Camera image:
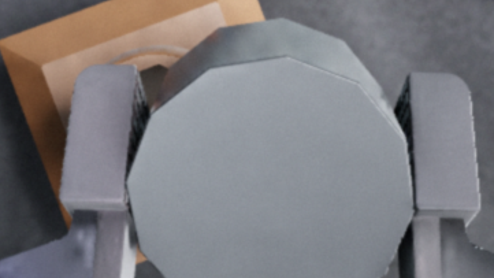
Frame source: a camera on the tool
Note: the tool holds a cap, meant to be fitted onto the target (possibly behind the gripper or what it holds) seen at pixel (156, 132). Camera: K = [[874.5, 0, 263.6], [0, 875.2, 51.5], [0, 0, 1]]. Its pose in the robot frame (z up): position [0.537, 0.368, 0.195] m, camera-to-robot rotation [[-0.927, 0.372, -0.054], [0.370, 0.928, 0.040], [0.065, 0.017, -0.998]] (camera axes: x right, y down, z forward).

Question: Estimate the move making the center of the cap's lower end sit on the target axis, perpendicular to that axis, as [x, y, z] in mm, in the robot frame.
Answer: [15.5, -6.1, 0.0]

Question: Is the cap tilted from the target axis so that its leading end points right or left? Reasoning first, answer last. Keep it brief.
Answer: Leading end at x=269, y=136
20 mm back along its center line: x=270, y=190
If it were straight, that would be at x=281, y=154
The difference has a component of 10.3 px left
At about 8.17 px/mm, that's 10.3 / 8.17 = 1.3 mm
Its rear end leans asin(1.3 / 20) = 4° that way, so its leading end points right
Answer: Right

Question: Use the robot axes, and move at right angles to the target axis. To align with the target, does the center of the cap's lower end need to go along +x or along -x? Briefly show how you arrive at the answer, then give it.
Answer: Move right ≈ -16.6 mm, along [-0.93, 0.37, 0.00]
Move toward the bottom of the picture ≈ 0.0 mm, along [0.37, 0.93, 0.00]
x: -16.6 × -0.93 + 0.0 × 0.37 = 15.4 mm
Answer: +x

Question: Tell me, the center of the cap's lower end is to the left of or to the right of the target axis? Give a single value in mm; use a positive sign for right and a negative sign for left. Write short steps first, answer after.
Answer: Leading end at x=269, y=136, target at x=156, y=132
Gap along the axis ≈ 6.7 mm
Pushed straight on, it lands at x=266, y=131
Its miss has a component of 110.0 px right
Scale that way ≈ 6.61 px/mm
Offset = 110.0 / 6.61 = 16.6 mm
Answer: +16.6

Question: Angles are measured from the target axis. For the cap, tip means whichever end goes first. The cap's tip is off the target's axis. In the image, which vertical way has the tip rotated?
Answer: Up

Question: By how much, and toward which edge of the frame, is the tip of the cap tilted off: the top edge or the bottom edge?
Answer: 13° toward the top edge

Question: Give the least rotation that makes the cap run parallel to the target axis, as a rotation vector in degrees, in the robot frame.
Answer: [11, -8, 0]

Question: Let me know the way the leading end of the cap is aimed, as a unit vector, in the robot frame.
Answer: [-0.14, -0.18, -0.97]

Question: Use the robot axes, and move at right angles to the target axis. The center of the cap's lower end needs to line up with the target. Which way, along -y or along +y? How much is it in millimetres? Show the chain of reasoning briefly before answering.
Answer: Move right ≈ -16.6 mm, along [-0.93, 0.37, 0.00]
Move toward the bottom of the picture ≈ 0.0 mm, along [0.37, 0.93, 0.00]
y: -16.6 × 0.37 + 0.0 × 0.93 = -6.1 mm
Answer: -y, 6.1 mm
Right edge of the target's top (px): x=238, y=131
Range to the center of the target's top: 13.4 cm
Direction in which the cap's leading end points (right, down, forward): [0.00, -0.24, 0.97]
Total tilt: 13 deg
